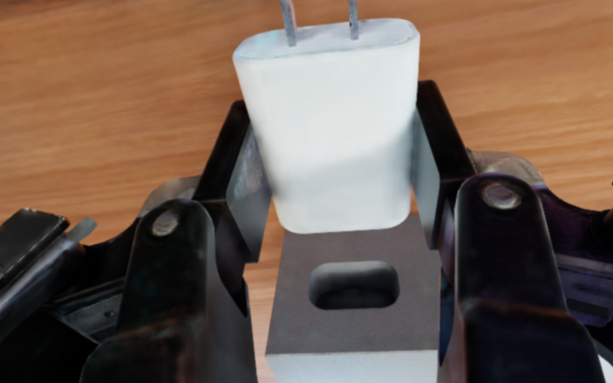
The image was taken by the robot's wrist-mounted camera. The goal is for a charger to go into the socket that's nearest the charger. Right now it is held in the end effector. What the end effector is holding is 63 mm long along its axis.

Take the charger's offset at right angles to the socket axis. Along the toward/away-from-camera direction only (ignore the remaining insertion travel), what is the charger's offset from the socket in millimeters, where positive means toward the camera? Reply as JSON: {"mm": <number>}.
{"mm": 11}
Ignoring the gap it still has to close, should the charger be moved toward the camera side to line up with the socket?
No
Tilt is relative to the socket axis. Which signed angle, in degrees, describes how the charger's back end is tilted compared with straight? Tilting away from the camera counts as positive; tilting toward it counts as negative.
+2°
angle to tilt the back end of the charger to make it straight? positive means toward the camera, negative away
+2°
